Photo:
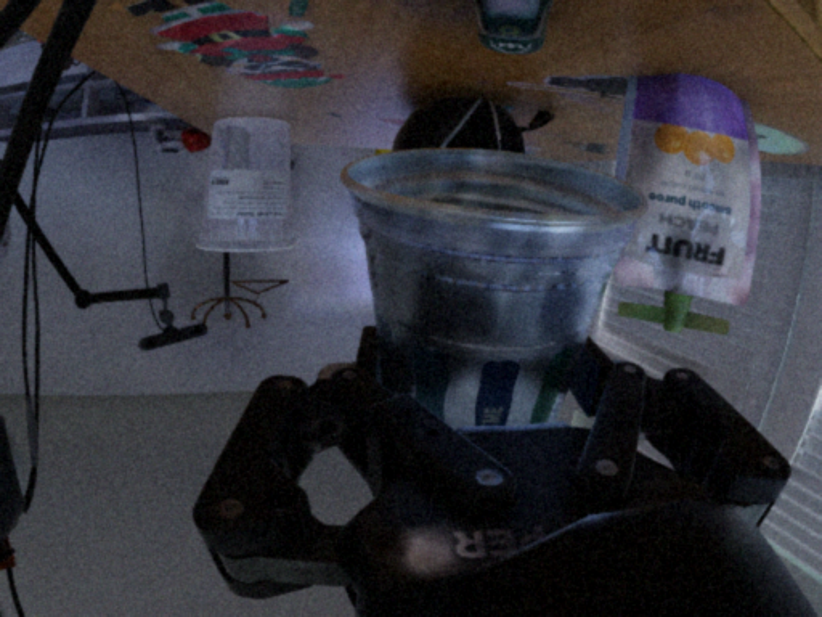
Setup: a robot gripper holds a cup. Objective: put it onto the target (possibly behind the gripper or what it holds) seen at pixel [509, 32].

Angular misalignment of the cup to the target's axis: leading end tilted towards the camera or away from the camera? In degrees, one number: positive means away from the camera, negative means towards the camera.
-16

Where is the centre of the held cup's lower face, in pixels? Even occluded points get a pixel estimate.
(496, 169)

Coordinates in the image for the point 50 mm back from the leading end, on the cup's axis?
(482, 307)

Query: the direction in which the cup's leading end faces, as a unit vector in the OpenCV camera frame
[0.02, -0.86, -0.51]

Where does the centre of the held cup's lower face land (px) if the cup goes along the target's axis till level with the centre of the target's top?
(504, 31)

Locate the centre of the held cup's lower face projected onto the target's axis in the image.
(501, 169)
